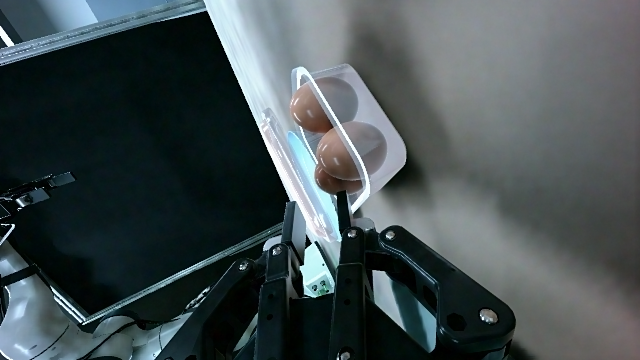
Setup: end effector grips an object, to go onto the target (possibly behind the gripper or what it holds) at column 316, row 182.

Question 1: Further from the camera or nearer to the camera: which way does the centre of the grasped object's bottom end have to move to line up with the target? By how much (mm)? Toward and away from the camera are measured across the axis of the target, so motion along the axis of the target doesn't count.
Unclear from this view: somewhere between 11.0 mm nearer and 7.0 mm further. I'd look again from closer, or from another side.
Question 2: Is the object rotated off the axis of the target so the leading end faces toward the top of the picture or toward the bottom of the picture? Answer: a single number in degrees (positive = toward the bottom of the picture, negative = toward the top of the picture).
-3
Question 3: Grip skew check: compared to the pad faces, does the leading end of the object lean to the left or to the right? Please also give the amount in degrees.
Right, 68 degrees
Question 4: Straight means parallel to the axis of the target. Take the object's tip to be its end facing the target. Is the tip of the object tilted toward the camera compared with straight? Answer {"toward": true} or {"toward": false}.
{"toward": true}
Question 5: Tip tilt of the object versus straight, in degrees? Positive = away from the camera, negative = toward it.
-3°
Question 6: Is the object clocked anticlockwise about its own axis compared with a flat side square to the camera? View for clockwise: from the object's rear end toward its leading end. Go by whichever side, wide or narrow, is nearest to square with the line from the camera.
Yes
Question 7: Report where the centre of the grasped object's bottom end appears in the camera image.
(301, 178)
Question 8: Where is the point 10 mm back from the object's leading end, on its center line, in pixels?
(290, 184)
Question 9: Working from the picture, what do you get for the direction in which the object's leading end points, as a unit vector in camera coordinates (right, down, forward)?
[0.88, -0.46, 0.15]
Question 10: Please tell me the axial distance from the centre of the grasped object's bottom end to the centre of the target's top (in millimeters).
9.9 mm
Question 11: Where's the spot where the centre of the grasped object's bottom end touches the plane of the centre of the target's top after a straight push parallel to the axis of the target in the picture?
(312, 173)
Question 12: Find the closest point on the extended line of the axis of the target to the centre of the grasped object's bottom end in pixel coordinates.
(305, 187)
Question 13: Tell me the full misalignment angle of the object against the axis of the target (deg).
4 degrees
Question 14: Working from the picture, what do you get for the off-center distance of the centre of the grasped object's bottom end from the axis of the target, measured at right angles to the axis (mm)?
7.7 mm
